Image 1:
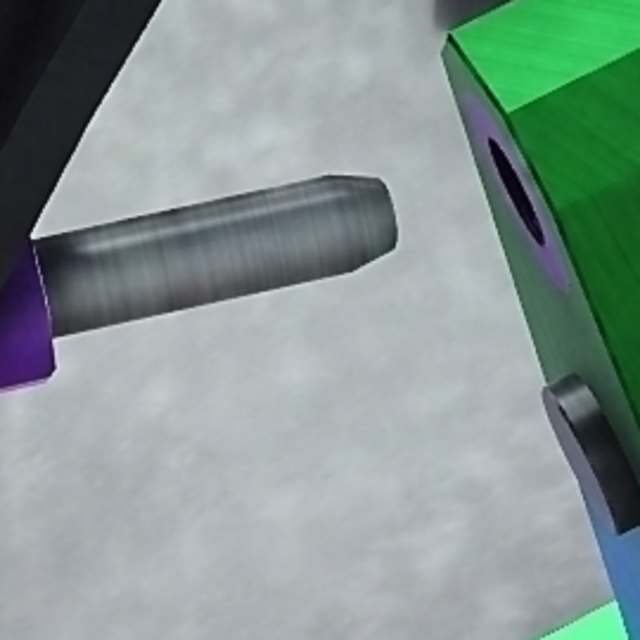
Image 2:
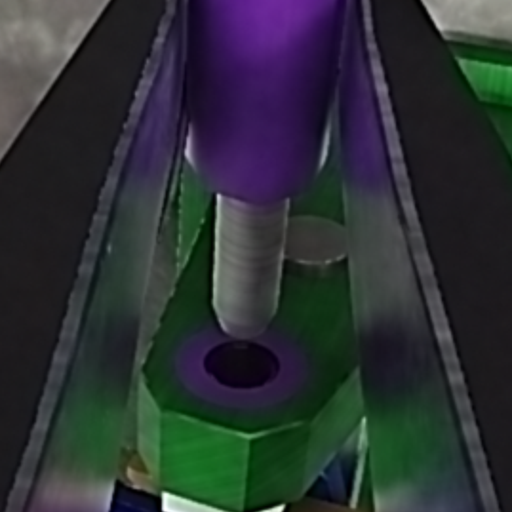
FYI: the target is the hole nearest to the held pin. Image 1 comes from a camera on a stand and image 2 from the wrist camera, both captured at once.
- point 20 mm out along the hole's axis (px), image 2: [249, 242]
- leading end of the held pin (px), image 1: [388, 212]
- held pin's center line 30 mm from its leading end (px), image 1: [21, 293]
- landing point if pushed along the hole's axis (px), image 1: [501, 154]
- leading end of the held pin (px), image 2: [243, 321]

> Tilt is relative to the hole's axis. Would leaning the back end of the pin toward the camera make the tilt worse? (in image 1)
Yes

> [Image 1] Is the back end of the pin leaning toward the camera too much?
Yes

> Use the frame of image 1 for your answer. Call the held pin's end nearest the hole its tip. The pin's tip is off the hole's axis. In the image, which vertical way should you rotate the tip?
Up
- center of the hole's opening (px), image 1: [518, 191]
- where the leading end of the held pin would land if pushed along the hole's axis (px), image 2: [240, 381]
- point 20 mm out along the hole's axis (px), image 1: [296, 307]
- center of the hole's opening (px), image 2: [241, 364]

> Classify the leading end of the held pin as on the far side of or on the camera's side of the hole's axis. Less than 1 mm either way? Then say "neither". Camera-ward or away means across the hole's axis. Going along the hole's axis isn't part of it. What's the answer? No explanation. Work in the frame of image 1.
camera's side
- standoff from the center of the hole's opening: 10.2 mm
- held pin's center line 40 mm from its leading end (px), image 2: [261, 79]
